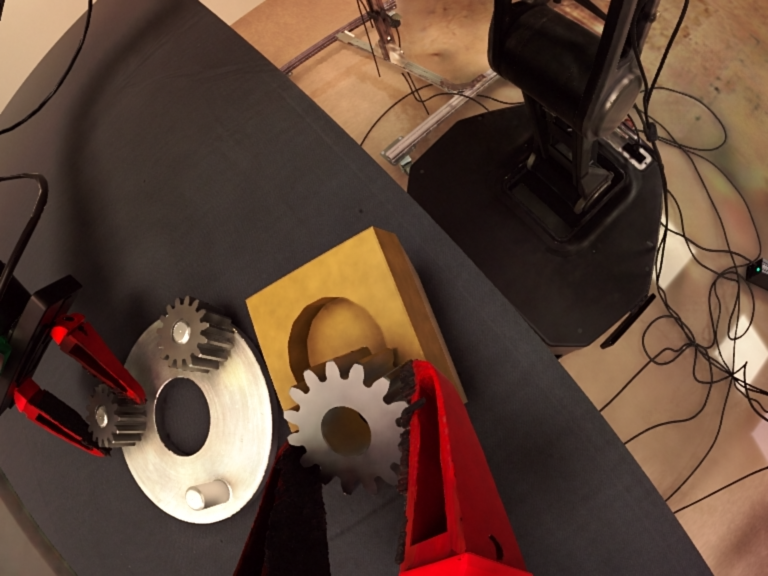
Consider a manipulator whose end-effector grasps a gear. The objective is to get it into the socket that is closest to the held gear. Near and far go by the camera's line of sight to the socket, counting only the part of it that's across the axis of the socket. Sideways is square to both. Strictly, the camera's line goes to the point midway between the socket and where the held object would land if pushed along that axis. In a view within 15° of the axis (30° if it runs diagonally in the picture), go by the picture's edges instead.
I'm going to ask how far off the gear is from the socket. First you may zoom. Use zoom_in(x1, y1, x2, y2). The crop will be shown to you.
zoom_in(270, 200, 600, 530)
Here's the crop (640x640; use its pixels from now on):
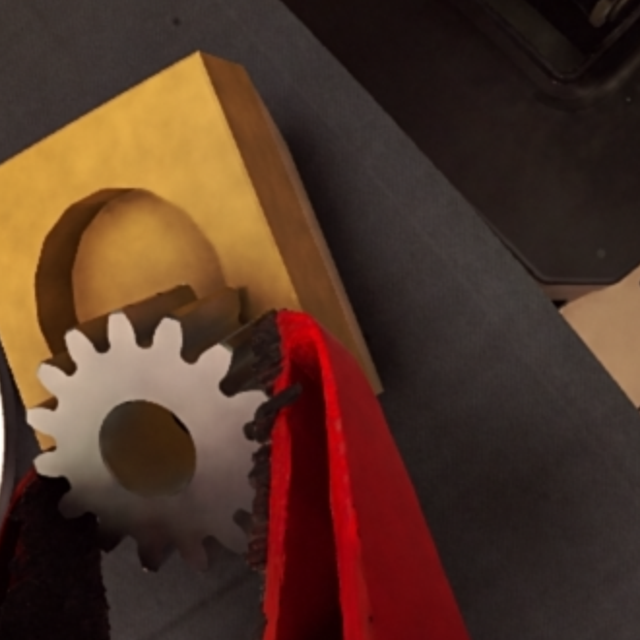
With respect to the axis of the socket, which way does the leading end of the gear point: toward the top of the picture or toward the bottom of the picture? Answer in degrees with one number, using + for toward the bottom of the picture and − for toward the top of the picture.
-3
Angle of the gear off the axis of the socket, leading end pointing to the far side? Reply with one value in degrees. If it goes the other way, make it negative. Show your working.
If it were straight, the gear would be seen about 31° from end-on
It's seen about 28° from end-on
Its tail end leans 31 - 28 = 3° to the near side, so its leading end points to the far side
Answer: 3
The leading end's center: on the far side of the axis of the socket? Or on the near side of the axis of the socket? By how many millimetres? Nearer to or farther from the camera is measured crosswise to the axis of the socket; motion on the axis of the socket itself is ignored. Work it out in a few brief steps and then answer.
Leading end at (207, 401), socket at (124, 302)
Gap along the axis ≈ 5.0 mm
Pushed straight in, it lands at (219, 393)
Its miss has a component of 51.6 px to the near side
Scale that way ≈ 4.6 px/mm
Offset = 51.6 / 4.6 = 11.2 mm
Answer: Near side, 11.2 mm
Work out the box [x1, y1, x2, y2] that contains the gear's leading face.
[101, 283, 325, 508]
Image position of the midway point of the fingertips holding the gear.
(186, 407)
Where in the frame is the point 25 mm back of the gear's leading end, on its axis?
(147, 450)
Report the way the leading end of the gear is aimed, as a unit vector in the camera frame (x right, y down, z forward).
[0.34, -0.01, 0.94]
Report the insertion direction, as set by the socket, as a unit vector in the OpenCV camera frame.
[0.42, 0.01, 0.91]
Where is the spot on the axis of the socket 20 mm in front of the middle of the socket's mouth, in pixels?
(61, 319)
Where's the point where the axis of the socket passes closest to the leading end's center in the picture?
(110, 306)
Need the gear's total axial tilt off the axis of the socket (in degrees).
5°
